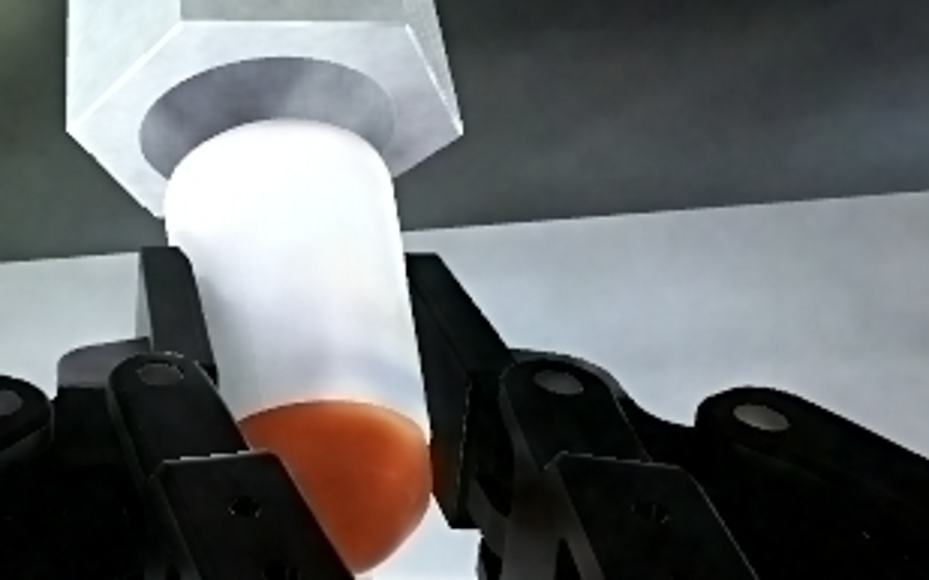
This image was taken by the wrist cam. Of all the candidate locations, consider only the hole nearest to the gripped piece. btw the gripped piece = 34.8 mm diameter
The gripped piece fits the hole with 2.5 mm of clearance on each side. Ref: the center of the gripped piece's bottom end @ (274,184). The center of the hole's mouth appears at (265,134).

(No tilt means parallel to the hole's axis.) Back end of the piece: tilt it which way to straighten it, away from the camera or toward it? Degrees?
Away from the camera, 8°
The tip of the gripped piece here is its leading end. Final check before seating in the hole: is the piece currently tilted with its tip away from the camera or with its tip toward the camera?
It is tilted with its tip 8° away from the camera.
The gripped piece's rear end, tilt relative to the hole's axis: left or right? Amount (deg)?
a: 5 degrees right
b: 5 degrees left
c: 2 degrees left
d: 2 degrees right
d
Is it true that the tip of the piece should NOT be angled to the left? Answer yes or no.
yes
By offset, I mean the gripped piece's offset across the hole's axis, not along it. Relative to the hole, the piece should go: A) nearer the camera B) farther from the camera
A
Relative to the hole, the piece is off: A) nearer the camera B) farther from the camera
B
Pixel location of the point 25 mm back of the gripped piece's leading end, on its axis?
(294,320)
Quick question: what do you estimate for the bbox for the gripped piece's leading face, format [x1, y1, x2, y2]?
[167, 112, 382, 247]
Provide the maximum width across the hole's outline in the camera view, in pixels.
258
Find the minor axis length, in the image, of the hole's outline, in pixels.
140
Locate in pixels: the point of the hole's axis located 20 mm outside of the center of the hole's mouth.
(278,247)
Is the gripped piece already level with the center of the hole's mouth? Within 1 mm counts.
No
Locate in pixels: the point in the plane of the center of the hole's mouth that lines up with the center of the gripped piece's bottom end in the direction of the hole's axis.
(270,151)
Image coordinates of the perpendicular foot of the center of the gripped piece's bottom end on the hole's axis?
(269,168)
